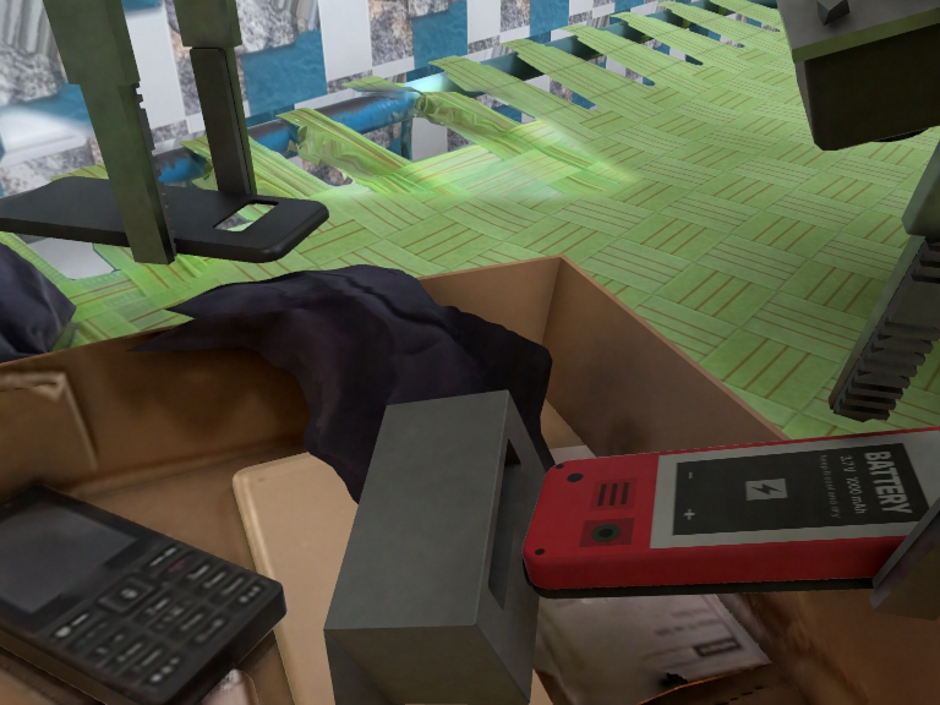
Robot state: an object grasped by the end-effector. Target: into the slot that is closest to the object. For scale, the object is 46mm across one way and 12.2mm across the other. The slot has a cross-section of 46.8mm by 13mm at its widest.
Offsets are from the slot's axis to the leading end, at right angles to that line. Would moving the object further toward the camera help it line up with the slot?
Yes
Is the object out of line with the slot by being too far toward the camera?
No
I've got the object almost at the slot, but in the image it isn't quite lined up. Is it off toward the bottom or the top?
bottom
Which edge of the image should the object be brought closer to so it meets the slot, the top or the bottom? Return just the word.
top
